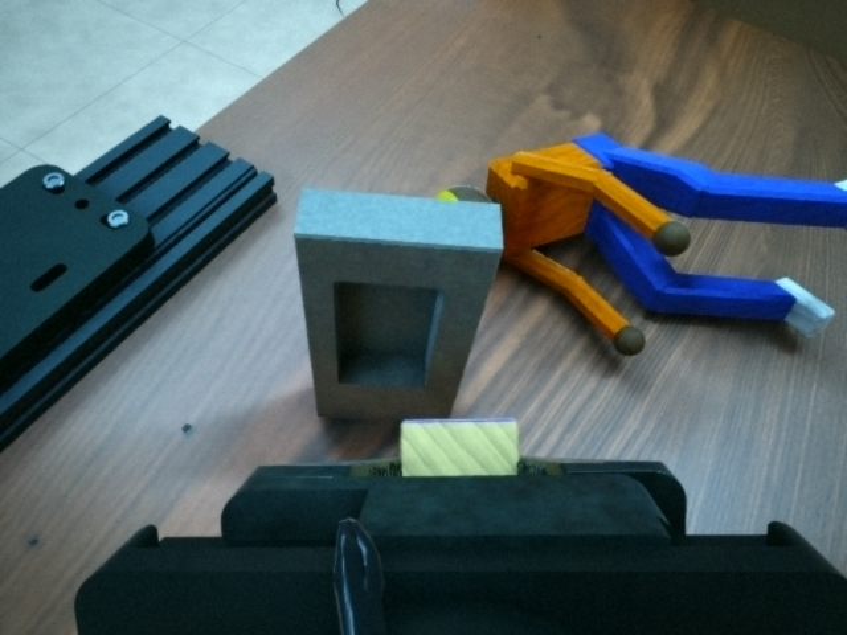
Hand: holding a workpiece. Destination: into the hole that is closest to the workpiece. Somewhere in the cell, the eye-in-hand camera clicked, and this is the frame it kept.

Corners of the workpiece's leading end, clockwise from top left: [400, 419], [517, 417], [507, 465], [420, 466]
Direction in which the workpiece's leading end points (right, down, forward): [0.00, -0.91, 0.42]
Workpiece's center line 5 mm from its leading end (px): [461, 461]
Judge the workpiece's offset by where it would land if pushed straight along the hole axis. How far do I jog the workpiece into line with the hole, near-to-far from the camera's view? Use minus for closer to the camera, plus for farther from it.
-7.8 mm
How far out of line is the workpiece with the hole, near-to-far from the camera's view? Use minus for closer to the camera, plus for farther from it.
+7.8 mm
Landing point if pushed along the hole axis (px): [460, 355]
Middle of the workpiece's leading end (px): [461, 445]
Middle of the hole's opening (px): [385, 342]
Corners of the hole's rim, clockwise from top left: [332, 280], [445, 289], [424, 388], [338, 383]
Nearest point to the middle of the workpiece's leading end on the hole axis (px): [379, 433]
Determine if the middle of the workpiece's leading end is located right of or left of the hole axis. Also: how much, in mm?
Right, 25.6 mm
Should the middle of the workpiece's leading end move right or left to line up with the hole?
Left
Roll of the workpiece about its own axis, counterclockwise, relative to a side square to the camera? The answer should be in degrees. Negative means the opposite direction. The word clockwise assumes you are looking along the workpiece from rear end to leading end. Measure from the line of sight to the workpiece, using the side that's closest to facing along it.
1
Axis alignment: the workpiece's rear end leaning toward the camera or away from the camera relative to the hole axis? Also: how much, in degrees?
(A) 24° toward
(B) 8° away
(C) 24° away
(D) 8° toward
B
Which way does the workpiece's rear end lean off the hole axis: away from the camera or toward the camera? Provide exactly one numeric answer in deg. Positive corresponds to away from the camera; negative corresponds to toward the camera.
8
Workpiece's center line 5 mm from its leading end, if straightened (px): [461, 460]
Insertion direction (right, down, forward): [0.02, -0.84, 0.55]
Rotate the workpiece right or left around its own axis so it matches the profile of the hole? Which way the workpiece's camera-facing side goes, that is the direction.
Right
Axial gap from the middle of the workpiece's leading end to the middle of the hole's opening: 32.6 mm
